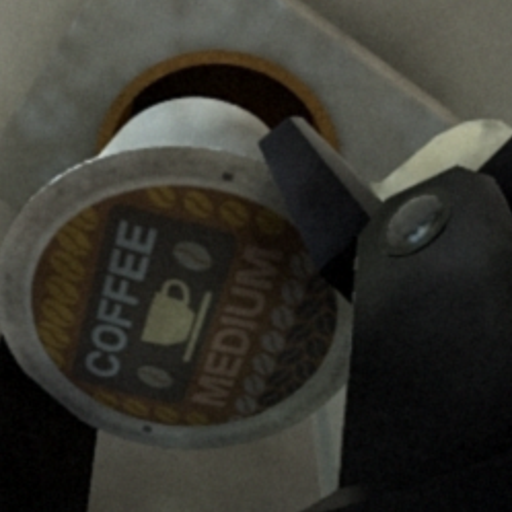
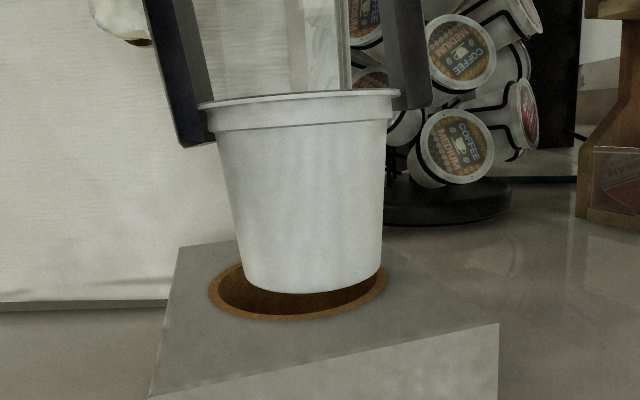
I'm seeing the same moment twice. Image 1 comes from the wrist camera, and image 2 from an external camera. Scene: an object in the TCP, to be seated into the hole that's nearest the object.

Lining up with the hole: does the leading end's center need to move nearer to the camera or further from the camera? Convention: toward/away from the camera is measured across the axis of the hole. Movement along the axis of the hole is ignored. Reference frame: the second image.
Further

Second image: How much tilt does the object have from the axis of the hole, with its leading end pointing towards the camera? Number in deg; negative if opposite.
+1.4

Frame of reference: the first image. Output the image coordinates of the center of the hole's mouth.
(217, 170)

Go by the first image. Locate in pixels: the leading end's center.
(196, 186)

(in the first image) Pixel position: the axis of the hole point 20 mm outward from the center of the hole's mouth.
(212, 215)

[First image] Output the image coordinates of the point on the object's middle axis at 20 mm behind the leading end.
(191, 235)

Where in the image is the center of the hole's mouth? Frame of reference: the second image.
(297, 277)

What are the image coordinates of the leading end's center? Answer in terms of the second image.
(312, 267)

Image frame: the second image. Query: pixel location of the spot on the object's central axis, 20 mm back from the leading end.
(306, 195)

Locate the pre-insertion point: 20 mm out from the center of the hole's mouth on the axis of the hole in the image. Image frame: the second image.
(292, 207)

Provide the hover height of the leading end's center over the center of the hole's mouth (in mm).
3 mm

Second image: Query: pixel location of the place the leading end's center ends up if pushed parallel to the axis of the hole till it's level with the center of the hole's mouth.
(313, 277)

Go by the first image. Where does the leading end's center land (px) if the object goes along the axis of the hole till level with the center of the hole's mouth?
(197, 180)
